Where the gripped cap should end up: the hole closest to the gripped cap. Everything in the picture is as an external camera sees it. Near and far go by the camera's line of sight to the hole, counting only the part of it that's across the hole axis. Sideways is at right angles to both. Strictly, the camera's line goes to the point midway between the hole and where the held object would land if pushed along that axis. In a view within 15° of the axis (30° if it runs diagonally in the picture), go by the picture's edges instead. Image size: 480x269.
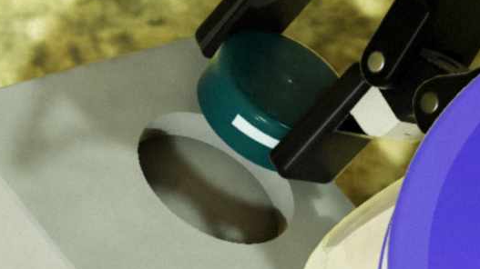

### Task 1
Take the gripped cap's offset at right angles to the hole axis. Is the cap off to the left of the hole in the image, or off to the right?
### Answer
It's off to the right.
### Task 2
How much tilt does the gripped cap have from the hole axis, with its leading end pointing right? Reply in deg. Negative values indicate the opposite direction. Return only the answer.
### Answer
-1.2
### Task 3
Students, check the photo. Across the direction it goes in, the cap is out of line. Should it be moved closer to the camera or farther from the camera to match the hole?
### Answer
Closer
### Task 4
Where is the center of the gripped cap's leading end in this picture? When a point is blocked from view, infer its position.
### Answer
(263, 117)
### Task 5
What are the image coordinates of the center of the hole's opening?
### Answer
(216, 176)
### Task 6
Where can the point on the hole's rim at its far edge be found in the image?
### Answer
(246, 133)
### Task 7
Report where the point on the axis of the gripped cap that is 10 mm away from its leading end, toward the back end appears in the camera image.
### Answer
(281, 92)
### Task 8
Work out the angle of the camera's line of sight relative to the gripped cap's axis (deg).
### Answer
55.5 deg
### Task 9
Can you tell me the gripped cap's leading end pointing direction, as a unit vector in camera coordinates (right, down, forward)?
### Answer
[-0.47, 0.66, 0.59]
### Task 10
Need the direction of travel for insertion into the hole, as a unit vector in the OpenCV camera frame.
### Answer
[-0.45, 0.66, 0.60]
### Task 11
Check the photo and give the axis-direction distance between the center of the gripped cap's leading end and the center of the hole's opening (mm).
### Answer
3.0 mm
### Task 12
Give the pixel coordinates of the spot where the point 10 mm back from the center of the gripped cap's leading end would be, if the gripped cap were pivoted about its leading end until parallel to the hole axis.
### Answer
(280, 92)
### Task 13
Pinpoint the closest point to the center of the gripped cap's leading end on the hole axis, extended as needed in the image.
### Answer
(222, 168)
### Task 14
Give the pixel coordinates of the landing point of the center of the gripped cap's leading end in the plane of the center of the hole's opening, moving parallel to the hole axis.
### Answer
(258, 125)
